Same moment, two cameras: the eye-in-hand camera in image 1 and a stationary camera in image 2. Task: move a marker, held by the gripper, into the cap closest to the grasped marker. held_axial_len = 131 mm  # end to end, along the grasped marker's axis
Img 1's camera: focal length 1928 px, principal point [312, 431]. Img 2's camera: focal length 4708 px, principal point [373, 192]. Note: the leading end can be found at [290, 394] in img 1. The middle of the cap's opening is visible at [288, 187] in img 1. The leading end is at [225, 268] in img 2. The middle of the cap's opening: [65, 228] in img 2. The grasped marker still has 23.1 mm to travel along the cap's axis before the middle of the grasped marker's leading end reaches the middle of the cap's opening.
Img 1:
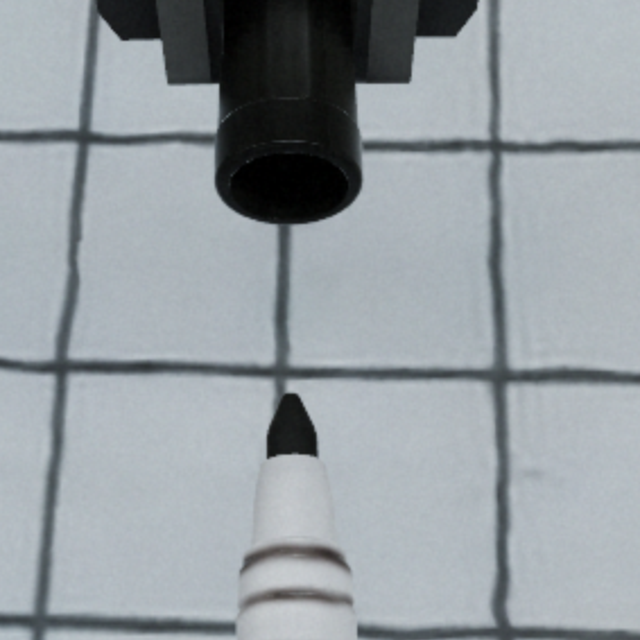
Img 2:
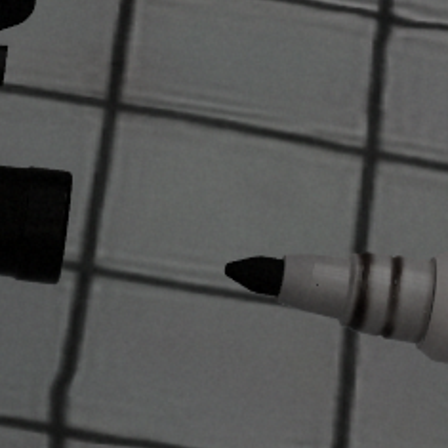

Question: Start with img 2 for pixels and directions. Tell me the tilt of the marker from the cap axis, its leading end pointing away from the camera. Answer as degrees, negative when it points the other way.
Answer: -4
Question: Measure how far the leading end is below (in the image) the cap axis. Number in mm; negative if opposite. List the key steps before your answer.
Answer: Leading end at [225, 268], cap at [65, 228]
Gap along the axis ≈ 23.1 mm
Pushed straight in, it lands at [62, 248]
Its miss has a component of 20.2 px toward the bottom of the picture
Scale that way ≈ 7.1 px/mm
Offset = 20.2 / 7.1 = 2.8 mm
So: 2.8
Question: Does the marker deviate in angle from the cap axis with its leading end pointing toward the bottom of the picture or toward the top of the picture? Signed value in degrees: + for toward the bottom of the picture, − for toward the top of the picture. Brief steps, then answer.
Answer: Leading end at [225, 268]
20 mm back along its center line: [362, 292]
If it were straight, that would be at [364, 285]
The difference has a component of 6.4 px toward the bottom of the picture
At about 7.03 px/mm, that's 6.4 / 7.03 = 0.9 mm
Its tail end leans asin(0.9 / 20) = 3° that way, so its leading end points toward the top of the picture
So: -3
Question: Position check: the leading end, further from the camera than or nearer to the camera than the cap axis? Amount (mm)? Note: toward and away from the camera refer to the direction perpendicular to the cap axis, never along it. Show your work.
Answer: Img 2: leading end at [225, 268], cap at [65, 228]
Img 1: leading end at [290, 394], cap at [288, 187]
Let g be the gap along the axis, d the offset away from img 2's camera, and s the offset downward in img 2
s ≈ 2.8 mm
In img 2 it looks 23.0 mm out along the axis: 1.0 g - 0.03 d = 23.0
In img 1 it looks -0.1 mm across the axis (right is positive): 0.7 d - 0.72 s = -0.1
Solving: g = 23.1 mm, d = 2.7 mm
So: 2.7 mm further
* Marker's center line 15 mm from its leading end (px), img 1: [294, 529]
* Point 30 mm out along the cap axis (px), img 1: [292, 436]
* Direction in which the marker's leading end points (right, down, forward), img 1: [-0.03, -0.93, 0.37]
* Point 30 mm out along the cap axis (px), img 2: [277, 254]
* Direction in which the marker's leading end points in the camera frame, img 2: [-0.97, -0.17, -0.15]
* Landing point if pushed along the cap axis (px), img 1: [288, 208]
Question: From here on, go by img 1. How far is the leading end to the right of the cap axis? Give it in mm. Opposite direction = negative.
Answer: -0.1
